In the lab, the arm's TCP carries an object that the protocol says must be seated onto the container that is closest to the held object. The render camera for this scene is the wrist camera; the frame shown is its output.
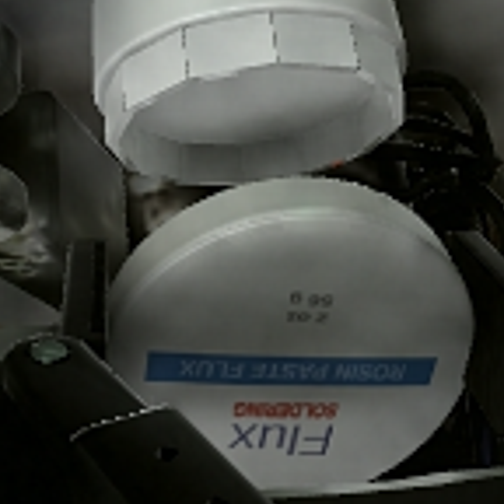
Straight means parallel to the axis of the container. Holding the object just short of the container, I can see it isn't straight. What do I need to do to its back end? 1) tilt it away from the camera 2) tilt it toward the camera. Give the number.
1
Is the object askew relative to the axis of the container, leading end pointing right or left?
Left
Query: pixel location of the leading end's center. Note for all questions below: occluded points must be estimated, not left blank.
[281, 334]
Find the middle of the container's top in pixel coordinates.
[258, 133]
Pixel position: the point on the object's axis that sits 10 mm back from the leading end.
[291, 370]
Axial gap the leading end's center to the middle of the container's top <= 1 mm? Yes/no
No
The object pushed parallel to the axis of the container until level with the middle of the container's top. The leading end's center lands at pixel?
[257, 133]
